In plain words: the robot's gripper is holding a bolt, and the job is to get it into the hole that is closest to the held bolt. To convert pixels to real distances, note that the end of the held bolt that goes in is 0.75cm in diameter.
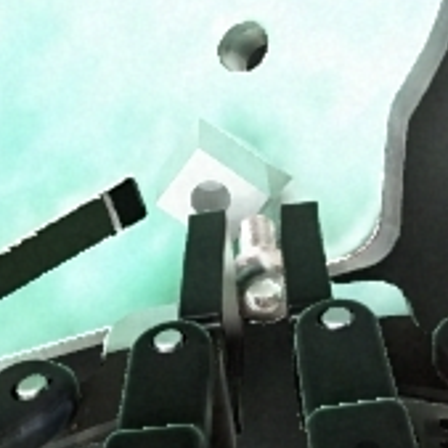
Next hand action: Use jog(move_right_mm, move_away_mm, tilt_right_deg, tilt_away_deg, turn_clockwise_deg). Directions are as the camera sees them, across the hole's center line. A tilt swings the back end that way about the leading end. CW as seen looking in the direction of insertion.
jog(-9.1, -7.3, 0, -3, 0)
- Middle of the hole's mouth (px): (210, 199)
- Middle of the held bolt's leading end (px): (257, 231)
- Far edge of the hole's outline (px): (211, 218)
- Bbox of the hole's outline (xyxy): [190, 180, 231, 218]
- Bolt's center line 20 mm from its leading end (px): (262, 284)
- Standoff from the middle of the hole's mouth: 0.7 mm
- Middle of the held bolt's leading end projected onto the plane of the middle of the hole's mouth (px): (257, 230)
